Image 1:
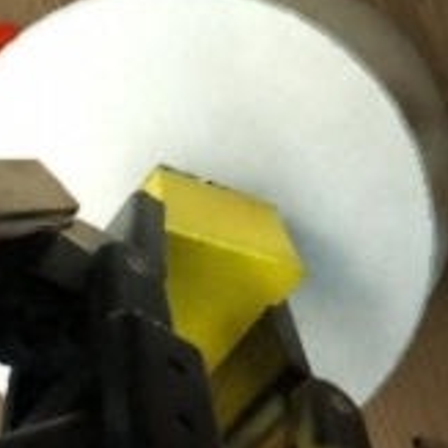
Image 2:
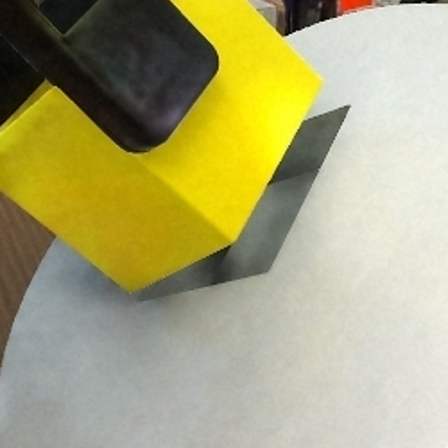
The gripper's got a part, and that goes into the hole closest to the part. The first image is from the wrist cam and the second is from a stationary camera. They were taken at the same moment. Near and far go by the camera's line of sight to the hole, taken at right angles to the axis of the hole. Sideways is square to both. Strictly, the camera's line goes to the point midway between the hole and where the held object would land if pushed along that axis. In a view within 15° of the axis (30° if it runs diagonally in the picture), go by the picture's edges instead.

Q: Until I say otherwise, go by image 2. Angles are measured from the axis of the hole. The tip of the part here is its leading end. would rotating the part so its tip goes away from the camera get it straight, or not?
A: yes
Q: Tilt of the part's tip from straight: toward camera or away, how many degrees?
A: Toward, 10°
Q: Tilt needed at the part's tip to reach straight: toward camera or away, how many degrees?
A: Away, 10°
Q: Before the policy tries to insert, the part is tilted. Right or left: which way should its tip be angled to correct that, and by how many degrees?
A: Left, 6 degrees
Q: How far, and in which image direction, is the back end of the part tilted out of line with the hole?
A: 6° to the left
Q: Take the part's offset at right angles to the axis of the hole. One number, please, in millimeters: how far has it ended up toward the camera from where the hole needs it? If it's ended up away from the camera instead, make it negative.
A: +1.6 mm
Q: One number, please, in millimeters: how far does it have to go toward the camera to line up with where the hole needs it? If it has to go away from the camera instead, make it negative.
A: -1.6 mm
